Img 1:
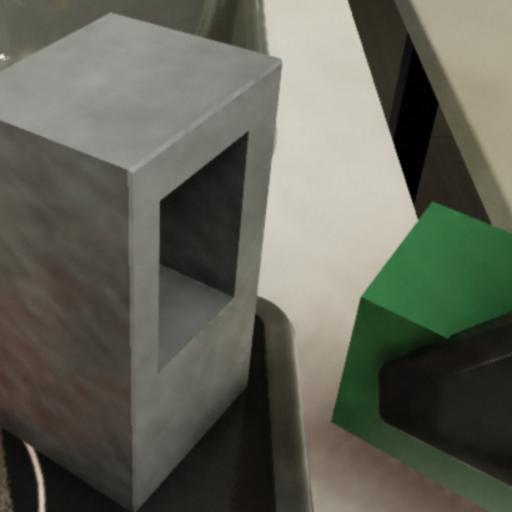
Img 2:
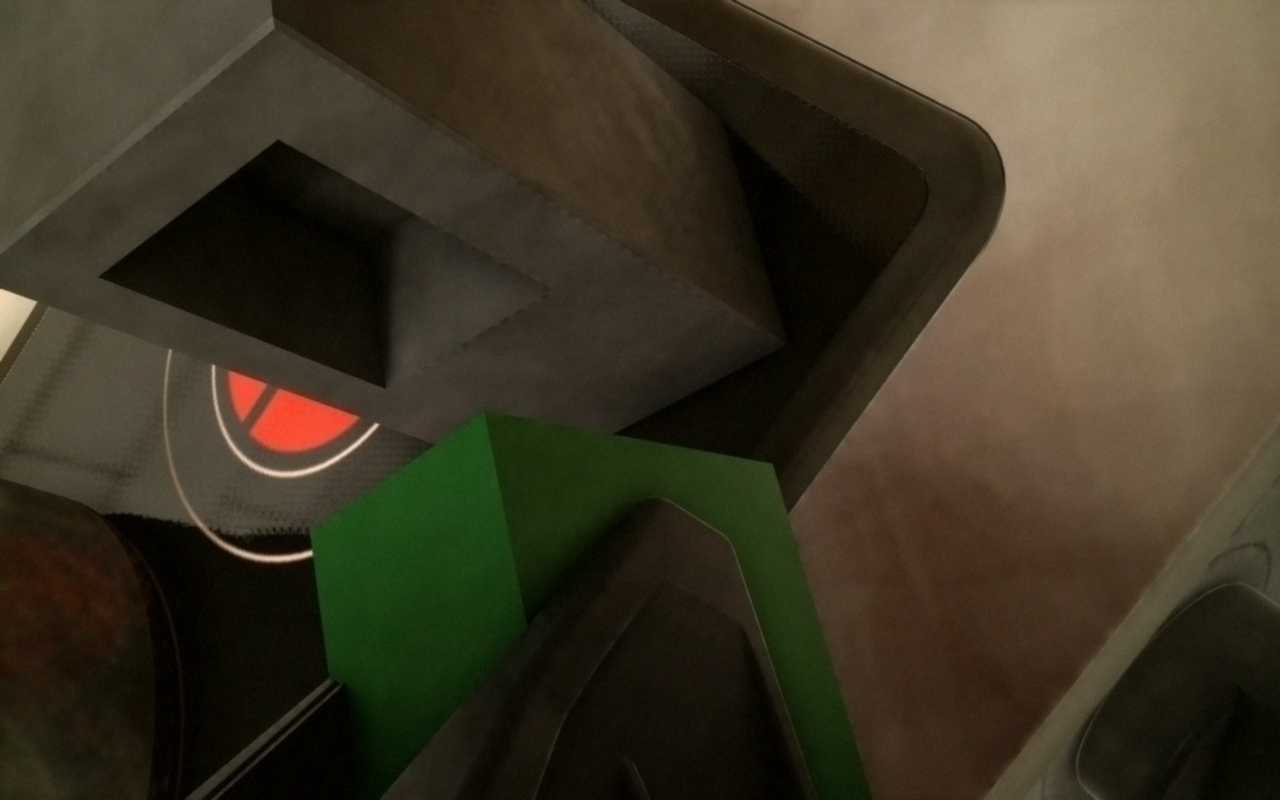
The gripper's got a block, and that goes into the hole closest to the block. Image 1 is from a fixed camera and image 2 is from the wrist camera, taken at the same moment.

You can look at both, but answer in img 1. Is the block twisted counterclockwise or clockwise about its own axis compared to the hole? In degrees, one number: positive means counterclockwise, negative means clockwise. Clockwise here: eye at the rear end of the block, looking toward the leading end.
9
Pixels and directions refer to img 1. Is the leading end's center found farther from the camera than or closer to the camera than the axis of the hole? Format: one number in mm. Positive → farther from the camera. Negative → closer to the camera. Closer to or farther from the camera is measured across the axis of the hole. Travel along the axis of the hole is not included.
18.4
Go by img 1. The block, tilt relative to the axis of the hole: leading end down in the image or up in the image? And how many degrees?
up, 3°
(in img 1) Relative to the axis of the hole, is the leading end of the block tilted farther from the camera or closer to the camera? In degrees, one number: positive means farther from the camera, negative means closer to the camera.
-2
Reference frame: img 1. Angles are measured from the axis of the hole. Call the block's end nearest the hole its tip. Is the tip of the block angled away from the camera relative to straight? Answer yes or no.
no
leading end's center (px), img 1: (378, 317)
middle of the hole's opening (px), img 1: (201, 255)
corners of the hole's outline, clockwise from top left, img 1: (159, 200), (248, 130), (234, 297), (157, 373)
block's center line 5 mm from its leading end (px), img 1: (404, 330)
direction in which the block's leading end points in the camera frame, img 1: [-0.77, -0.42, 0.48]
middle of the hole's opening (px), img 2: (340, 283)
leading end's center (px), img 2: (552, 496)
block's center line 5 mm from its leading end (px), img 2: (563, 543)
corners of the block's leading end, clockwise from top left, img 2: (309, 532), (484, 410), (772, 463), (601, 557)
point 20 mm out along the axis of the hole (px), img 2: (357, 446)
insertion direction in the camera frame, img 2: [-0.19, -0.87, 0.46]
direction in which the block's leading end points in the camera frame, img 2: [-0.23, -0.89, 0.40]
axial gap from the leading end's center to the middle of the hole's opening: 29.4 mm
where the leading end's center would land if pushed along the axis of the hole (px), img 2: (509, 254)
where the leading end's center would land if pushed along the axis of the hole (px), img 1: (241, 259)
